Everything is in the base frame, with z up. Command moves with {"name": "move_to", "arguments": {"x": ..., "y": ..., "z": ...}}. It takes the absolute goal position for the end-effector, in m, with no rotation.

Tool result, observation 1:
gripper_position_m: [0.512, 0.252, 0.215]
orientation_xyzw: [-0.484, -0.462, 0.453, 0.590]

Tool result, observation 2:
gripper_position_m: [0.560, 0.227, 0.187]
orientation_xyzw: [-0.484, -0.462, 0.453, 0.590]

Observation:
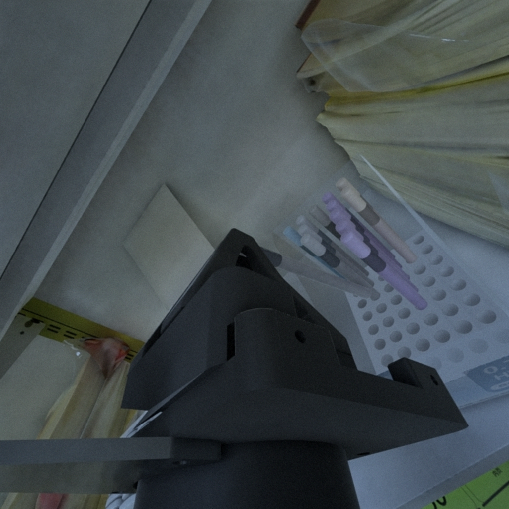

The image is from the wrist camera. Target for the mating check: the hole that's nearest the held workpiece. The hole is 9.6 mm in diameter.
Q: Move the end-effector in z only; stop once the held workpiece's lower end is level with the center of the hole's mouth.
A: {"name": "move_to", "arguments": {"x": 0.560, "y": 0.227, "z": 0.168}}
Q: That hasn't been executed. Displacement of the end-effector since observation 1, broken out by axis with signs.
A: [0.048, -0.025, -0.028]
